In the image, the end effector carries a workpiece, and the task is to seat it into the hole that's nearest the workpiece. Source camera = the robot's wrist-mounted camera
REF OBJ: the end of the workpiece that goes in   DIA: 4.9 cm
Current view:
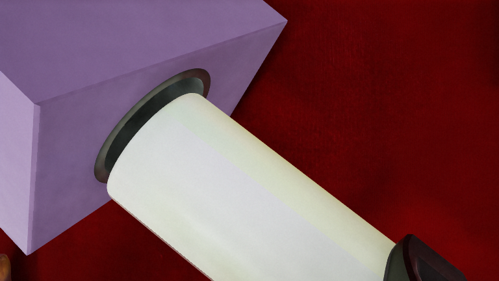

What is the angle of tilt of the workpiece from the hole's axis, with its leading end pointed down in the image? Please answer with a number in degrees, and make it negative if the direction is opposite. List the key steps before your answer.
Leading end at (156, 144)
50 mm back along its center line: (263, 228)
If it were straight, that would be at (256, 237)
The difference has a component of 11.1 px up in the image
At about 2.86 px/mm, that's 11.1 / 2.86 = 3.9 mm
Its tail end leans asin(3.9 / 50) = 4° that way, so its leading end points down in the image
So: +4

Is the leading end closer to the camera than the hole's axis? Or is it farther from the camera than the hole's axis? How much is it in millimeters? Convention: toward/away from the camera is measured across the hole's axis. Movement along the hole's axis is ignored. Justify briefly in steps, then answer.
Leading end at (156, 144), hole at (158, 127)
Gap along the axis ≈ 6.9 mm
Pushed straight in, it lands at (143, 131)
Its miss has a component of 7.7 px closer to the camera
Scale that way ≈ 0.93 px/mm
Offset = 7.7 / 0.93 = 8.3 mm
So: Closer, 8.3 mm
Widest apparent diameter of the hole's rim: 131 px
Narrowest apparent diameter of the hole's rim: 46 px
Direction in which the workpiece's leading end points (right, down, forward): [-0.79, -0.60, 0.10]
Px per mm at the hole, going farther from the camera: 0.9
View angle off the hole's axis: 70 degrees
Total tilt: 4 degrees
